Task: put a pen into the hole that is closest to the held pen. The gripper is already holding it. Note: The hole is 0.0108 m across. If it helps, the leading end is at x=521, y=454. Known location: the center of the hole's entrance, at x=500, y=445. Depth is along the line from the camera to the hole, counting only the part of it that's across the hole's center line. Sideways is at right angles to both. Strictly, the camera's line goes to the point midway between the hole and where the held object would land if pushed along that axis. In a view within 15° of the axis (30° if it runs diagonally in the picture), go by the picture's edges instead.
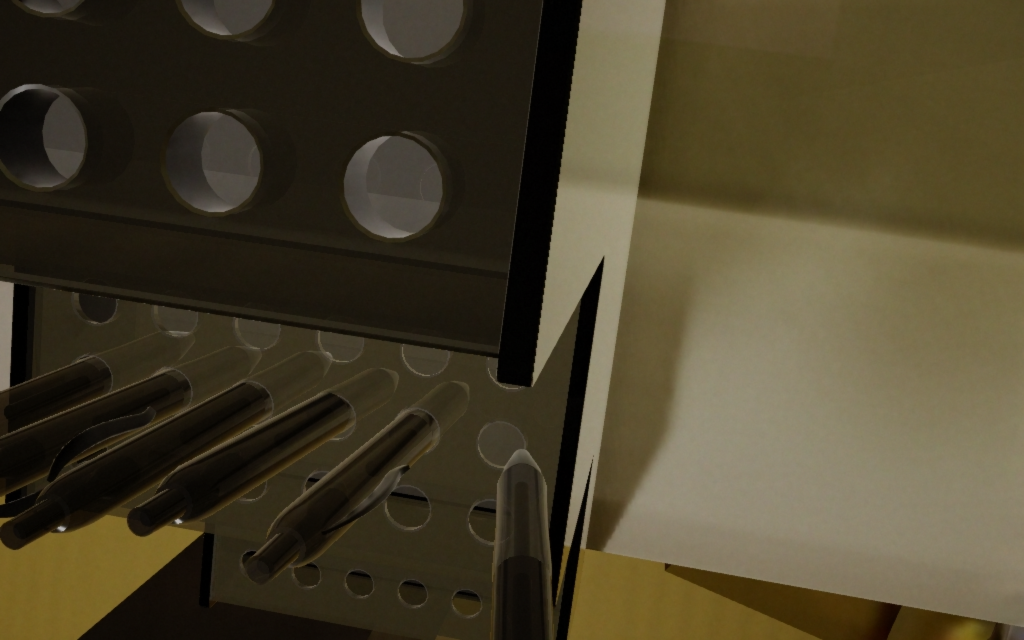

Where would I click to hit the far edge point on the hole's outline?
x=490, y=466

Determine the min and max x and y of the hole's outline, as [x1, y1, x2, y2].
[477, 423, 524, 468]

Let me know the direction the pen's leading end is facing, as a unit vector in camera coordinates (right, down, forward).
[0.01, -0.30, 0.95]

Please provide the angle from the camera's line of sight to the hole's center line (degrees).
18

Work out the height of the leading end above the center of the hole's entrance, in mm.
6.3

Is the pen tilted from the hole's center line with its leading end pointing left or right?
left

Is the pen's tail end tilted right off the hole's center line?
yes

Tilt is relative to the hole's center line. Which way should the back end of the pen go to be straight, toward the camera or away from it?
Toward the camera, by 4°.

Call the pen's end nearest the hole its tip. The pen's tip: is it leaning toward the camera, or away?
toward

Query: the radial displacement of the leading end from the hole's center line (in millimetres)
5.7
